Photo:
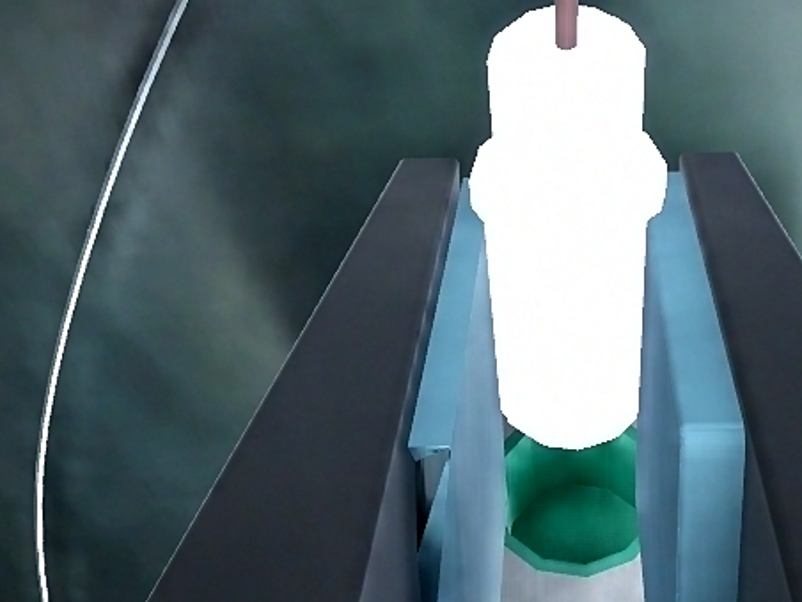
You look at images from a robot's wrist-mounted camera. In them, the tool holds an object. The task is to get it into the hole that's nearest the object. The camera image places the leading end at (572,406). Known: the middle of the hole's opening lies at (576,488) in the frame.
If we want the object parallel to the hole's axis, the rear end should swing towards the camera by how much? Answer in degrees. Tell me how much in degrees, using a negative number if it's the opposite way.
9.3
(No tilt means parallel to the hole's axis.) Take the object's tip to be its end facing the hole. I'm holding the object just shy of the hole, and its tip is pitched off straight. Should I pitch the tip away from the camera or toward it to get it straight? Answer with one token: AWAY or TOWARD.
AWAY
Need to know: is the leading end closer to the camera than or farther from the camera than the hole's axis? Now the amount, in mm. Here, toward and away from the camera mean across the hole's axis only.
Farther, 3.5 mm
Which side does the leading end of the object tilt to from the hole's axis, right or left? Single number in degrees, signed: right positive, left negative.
-0.9
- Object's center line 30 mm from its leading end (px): (566,113)
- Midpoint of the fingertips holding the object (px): (572,348)
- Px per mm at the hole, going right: 11.7
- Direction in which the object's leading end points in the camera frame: [0.03, 0.63, 0.78]
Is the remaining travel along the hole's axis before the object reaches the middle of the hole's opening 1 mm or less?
No
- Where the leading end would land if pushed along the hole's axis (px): (574,452)
